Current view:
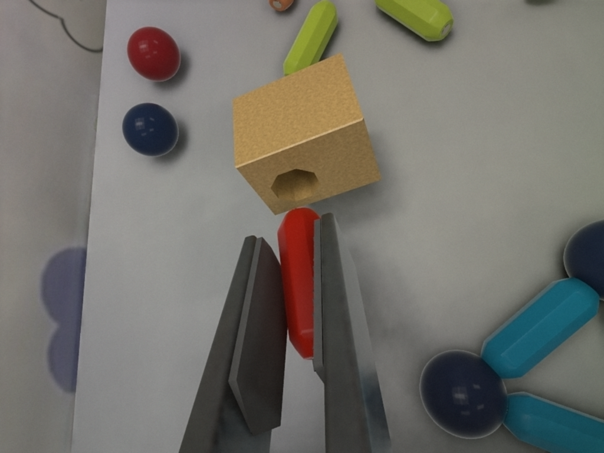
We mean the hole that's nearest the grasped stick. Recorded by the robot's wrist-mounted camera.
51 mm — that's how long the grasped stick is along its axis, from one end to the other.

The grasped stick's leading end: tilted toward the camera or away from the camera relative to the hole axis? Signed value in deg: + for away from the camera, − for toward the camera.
-7
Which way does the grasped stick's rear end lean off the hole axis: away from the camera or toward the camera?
Away
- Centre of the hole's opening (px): (295, 186)
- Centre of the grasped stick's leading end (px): (300, 214)
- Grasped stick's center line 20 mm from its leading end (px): (307, 264)
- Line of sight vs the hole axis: 50°
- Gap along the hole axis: 14 mm
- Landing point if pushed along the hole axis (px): (295, 186)
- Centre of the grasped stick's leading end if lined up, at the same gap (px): (300, 214)
